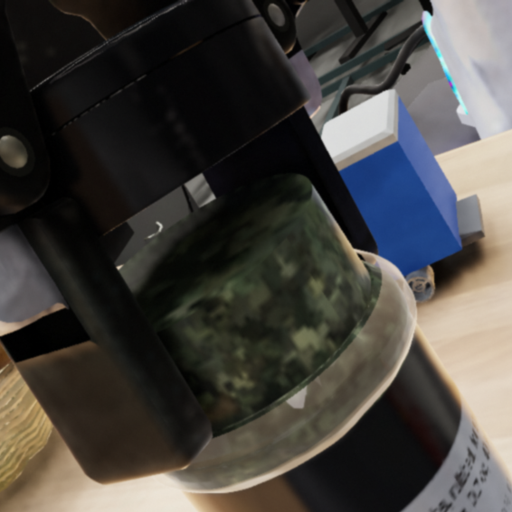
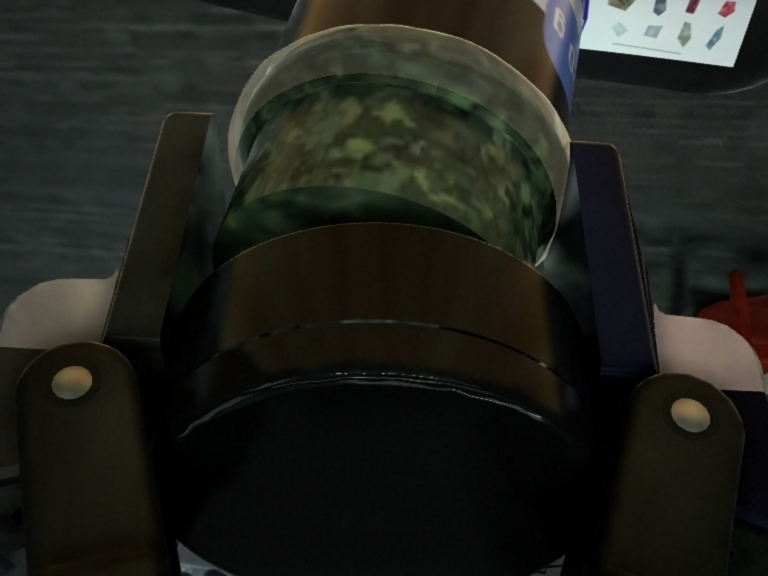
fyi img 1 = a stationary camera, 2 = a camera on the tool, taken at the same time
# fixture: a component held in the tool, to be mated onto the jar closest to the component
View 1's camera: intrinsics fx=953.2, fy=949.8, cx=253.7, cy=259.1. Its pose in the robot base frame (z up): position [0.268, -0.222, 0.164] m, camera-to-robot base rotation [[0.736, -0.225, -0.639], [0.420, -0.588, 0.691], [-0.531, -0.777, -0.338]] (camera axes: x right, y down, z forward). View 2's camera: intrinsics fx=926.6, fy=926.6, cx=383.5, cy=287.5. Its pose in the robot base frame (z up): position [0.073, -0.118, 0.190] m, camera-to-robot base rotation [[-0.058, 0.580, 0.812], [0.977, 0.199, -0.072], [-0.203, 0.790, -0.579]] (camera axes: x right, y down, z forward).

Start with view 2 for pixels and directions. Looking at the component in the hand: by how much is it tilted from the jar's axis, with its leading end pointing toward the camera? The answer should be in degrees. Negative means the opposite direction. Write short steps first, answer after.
If it were straight, the component would be seen about 60° from end-on
It's seen about 52° from end-on
Its tail end leans 60 - 52 = 8° toward the camera, so its leading end points away from the camera
Answer: -8
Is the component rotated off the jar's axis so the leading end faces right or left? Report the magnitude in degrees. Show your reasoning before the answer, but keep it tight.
Leading end at (378, 368)
10 mm back along its center line: (376, 436)
If it were straight, that would be at (360, 440)
The difference has a component of 14.4 px right
At about 8.61 px/mm, that's 14.4 / 8.61 = 1.7 mm
Its tail end leans asin(1.7 / 10) = 10° that way, so its leading end points left
Answer: left, 10 deg
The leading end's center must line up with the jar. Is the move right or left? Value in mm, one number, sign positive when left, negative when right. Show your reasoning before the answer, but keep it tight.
Leading end at (378, 368), jar at (367, 297)
Gap along the axis ≈ 9.8 mm
Pushed straight on, it lands at (394, 304)
Its miss has a component of 28.2 px right
Scale that way ≈ 7.75 px/mm
Offset = 28.2 / 7.75 = 3.6 mm
Answer: 3.6
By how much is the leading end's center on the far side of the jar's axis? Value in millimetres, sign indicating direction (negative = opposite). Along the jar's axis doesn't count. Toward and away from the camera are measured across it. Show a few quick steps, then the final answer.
View 2: leading end at (378, 368), jar at (367, 297)
View 1: leading end at (168, 189), jar at (192, 255)
Let g be the gap along the axis, d the offset away from view 2's camera, and s the offset to the right in view 2
s ≈ 3.6 mm
In view 2 it looks 8.0 mm out along the axis: 0.82 g + 0.57 d - 0.01 s = 8.0
In view 1 it looks 10.0 mm out along the axis: 0.95 g - 0.23 d + 0.19 s = 10.0
Solving: g = 9.8 mm, d = 0.0 mm
Answer: 0.0
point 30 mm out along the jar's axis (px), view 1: (72, 87)
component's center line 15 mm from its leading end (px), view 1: (112, 102)
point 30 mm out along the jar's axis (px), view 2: (308, 513)
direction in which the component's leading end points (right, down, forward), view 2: [0.02, -0.74, 0.68]
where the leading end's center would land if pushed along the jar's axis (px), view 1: (205, 241)
